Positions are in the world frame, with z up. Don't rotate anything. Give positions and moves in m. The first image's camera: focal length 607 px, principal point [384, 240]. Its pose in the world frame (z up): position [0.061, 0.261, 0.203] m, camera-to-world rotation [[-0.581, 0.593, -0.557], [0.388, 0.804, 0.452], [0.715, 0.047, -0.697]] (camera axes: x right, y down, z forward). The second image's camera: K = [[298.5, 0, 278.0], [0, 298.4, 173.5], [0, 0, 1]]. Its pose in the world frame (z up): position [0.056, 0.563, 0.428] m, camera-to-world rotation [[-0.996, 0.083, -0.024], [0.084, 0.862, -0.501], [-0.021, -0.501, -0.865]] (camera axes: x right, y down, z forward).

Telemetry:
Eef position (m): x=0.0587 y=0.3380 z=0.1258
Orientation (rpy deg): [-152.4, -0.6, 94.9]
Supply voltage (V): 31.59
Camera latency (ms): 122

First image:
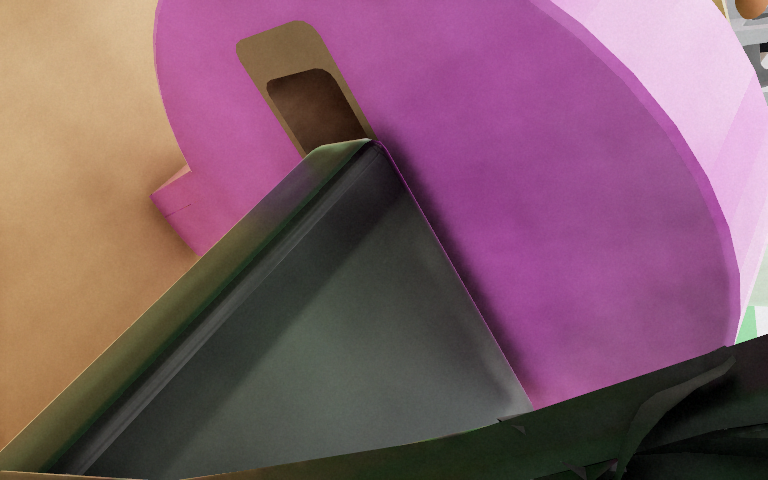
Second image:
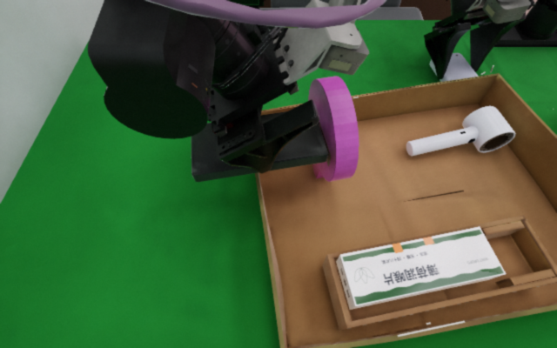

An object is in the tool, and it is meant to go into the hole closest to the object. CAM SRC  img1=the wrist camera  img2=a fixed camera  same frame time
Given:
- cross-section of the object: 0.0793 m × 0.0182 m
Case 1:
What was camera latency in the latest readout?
122 ms

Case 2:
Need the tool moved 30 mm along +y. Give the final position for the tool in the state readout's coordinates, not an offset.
x=0.0587 y=0.3680 z=0.1258
